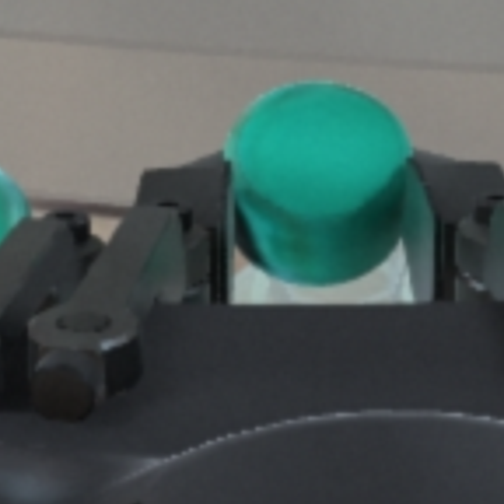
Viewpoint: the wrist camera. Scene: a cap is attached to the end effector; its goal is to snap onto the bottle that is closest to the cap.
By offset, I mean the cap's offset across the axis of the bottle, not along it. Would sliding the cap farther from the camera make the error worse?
No
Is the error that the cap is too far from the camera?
No
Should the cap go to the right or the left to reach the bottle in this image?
The right
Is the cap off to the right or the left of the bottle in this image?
The left
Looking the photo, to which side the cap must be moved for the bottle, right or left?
Right
